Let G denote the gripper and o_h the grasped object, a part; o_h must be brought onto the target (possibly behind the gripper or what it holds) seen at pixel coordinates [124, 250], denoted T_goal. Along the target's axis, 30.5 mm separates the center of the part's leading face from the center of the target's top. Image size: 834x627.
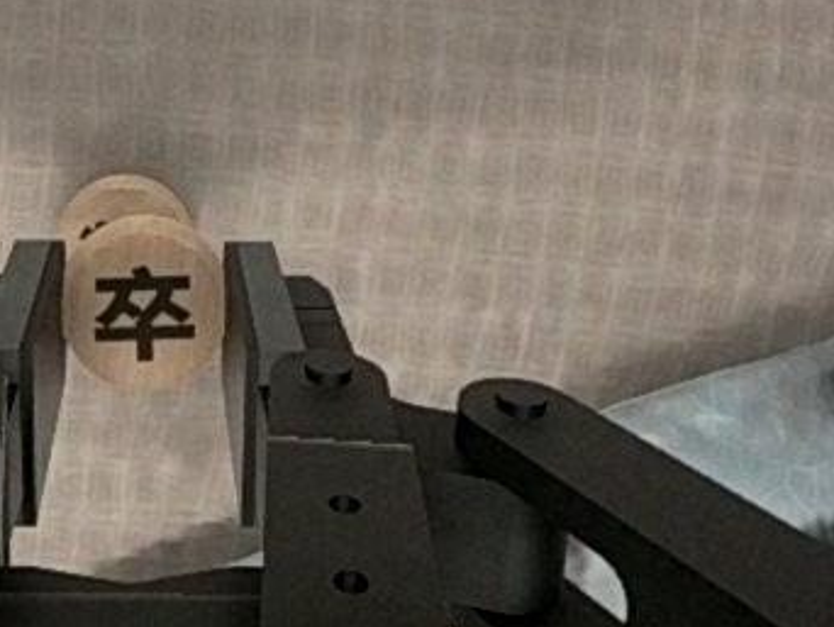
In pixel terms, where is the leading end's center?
(145, 289)

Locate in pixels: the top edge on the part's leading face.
(144, 212)

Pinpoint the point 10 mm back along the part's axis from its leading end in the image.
(143, 312)

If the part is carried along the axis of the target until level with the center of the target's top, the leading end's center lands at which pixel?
(143, 237)

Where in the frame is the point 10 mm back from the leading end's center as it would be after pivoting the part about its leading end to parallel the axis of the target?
(145, 311)

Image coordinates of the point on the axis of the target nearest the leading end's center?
(122, 305)

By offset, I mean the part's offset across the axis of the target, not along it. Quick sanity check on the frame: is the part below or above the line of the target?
Above

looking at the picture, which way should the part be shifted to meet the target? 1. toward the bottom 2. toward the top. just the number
1

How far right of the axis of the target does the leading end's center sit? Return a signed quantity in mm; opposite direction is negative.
3.4

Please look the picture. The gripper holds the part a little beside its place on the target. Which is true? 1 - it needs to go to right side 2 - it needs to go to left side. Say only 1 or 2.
2

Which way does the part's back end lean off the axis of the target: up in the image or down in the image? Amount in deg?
Down, 1.0°
